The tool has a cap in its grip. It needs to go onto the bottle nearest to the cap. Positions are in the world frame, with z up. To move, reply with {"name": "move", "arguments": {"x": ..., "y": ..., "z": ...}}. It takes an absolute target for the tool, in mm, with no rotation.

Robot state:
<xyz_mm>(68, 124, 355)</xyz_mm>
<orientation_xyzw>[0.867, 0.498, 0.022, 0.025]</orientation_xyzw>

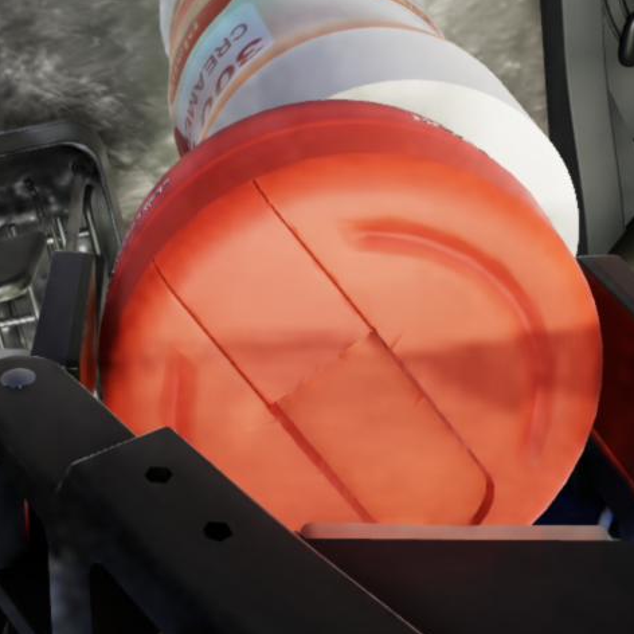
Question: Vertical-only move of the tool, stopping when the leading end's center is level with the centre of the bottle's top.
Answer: {"name": "move", "arguments": {"x": 68, "y": 124, "z": 347}}
